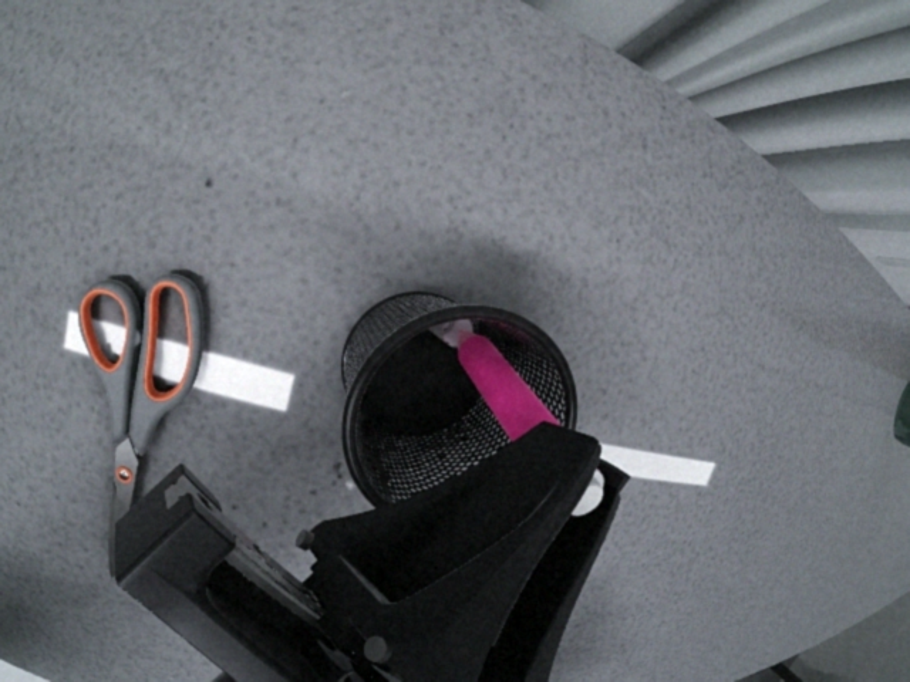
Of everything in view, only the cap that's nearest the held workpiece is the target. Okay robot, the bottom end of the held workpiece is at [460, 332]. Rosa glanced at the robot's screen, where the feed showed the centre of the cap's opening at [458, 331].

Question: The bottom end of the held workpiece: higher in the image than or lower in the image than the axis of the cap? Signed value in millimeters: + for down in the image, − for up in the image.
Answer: -0.2
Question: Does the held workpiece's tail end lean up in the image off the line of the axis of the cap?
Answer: no
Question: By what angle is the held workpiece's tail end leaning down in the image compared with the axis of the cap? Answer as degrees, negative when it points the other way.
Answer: 12
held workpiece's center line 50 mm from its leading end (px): [497, 381]
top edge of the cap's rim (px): [458, 316]
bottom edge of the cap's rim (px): [458, 345]
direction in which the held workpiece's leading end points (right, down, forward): [-0.27, -0.39, 0.88]
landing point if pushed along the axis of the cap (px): [458, 330]
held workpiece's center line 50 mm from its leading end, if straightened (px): [498, 355]
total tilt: 12 degrees
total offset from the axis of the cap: 0.2 mm
